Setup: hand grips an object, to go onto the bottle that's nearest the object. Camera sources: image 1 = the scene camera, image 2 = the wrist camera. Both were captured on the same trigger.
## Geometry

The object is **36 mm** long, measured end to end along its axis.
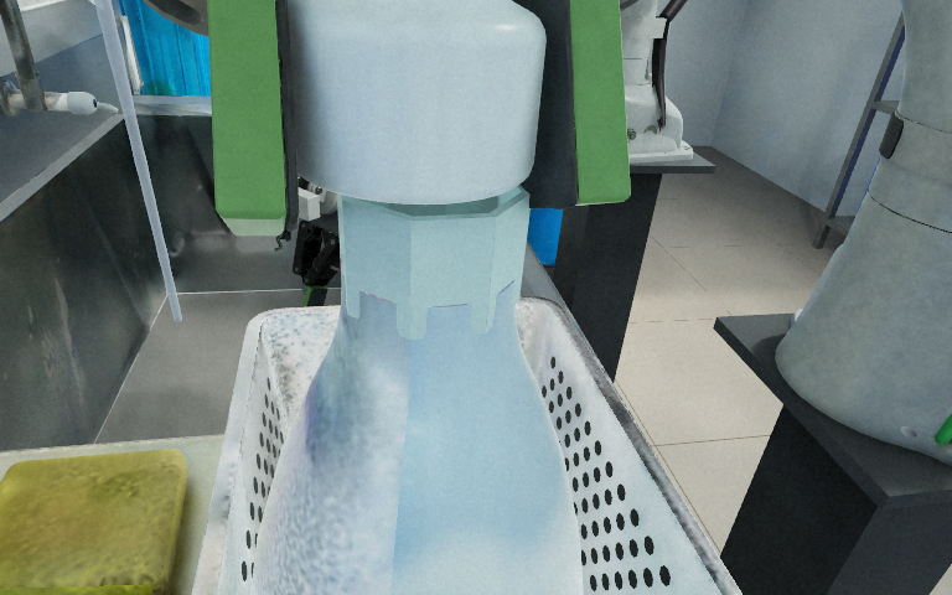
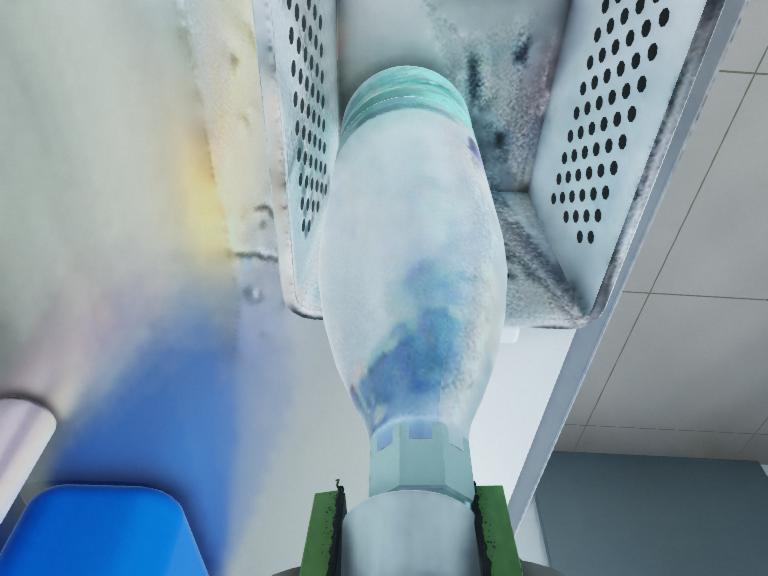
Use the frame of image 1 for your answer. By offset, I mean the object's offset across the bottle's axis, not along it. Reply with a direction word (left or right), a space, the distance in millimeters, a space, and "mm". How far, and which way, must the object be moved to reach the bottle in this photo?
right 3 mm
